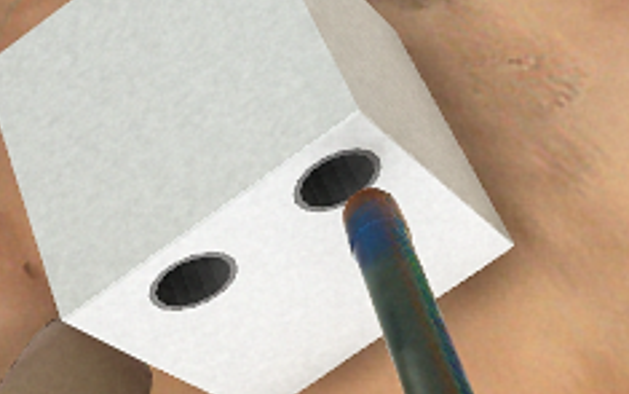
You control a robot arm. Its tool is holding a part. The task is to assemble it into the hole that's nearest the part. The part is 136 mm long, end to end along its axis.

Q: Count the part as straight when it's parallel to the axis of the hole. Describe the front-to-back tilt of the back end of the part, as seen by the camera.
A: Leaning toward the camera
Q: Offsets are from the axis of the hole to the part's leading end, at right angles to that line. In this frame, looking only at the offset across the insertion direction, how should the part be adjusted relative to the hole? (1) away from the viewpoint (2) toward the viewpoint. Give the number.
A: 1
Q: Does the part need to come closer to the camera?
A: No.
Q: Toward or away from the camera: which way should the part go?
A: Away from the camera
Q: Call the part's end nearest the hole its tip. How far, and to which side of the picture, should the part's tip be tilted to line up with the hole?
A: 3° to the left
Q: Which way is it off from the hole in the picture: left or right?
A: Right
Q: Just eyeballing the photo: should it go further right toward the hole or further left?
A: It should go further left.
